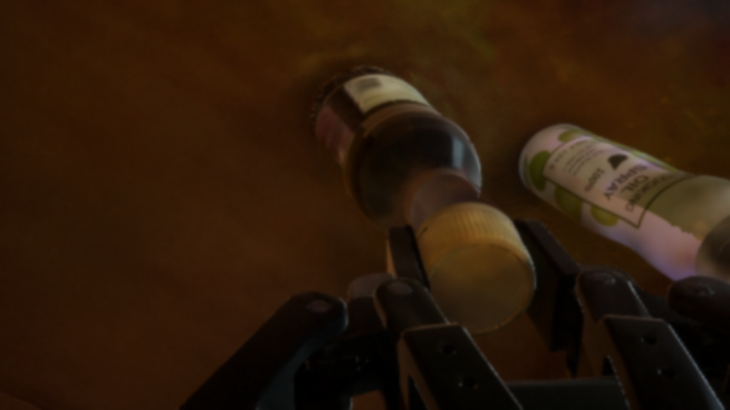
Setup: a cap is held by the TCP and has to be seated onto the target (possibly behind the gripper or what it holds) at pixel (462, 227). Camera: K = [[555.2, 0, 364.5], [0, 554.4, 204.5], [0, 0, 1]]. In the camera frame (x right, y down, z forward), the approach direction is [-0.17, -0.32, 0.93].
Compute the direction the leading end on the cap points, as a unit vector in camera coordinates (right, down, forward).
[-0.02, -0.44, 0.90]
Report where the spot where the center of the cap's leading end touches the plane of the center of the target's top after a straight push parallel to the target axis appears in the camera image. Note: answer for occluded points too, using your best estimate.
[448, 235]
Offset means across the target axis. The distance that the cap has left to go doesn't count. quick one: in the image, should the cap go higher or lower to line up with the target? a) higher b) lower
a
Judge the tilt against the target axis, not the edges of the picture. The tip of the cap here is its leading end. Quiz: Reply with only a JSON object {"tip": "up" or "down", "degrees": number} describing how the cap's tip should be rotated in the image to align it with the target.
{"tip": "down", "degrees": 7}
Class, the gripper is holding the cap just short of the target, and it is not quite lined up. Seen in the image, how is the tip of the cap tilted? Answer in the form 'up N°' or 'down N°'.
up 7°
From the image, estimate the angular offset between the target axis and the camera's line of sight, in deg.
29 degrees
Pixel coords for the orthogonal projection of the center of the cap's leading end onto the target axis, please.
[478, 244]
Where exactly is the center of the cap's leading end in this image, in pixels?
[464, 252]
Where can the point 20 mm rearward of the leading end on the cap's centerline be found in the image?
[477, 291]
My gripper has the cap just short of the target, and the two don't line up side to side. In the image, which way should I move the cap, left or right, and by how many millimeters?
Right, 5 mm
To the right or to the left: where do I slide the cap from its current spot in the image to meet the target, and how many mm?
To the right, 5 mm
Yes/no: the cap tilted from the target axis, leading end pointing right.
Yes
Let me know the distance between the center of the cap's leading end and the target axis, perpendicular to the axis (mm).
5 mm
